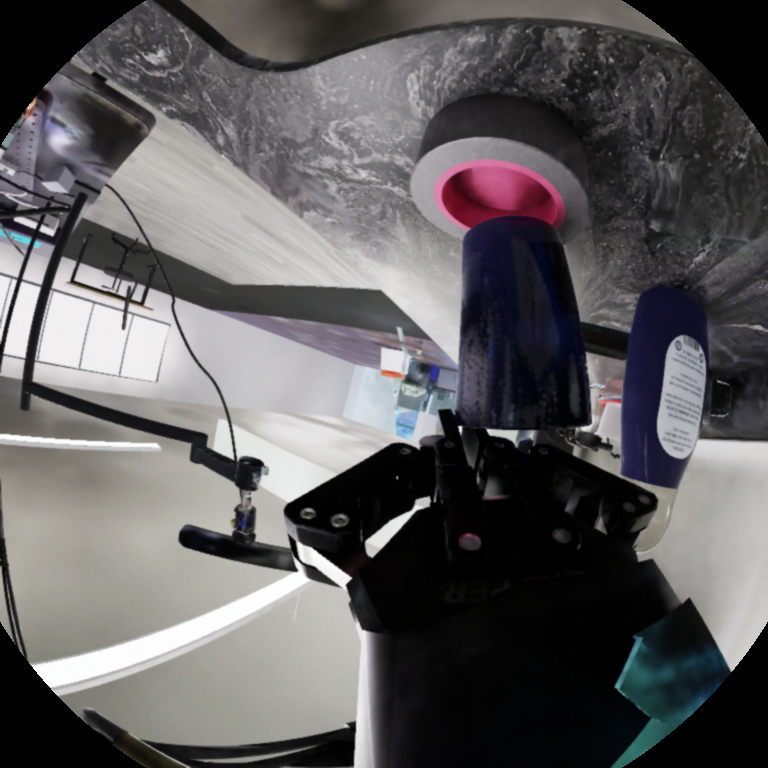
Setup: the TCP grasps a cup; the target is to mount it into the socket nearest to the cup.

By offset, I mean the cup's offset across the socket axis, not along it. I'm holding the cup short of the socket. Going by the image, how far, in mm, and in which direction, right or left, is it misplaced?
9.7 mm, right
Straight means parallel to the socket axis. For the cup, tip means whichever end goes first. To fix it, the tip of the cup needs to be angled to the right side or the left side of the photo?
It needs to be angled to the right side.
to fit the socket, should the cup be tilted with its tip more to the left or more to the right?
right
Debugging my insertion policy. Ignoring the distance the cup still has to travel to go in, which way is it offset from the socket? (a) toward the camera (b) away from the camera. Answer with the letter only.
b
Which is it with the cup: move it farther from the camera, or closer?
Move it closer to the camera, 18.5 mm.
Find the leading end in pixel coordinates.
(511, 240)
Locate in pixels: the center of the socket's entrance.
(498, 206)
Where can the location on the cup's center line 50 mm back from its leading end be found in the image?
(520, 319)
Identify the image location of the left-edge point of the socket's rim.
(441, 198)
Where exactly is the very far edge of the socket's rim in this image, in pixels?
(496, 236)
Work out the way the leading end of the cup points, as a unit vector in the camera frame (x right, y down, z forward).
[0.01, -1.00, 0.05]
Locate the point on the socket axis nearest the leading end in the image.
(496, 220)
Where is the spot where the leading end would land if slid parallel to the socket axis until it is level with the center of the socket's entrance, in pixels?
(512, 227)
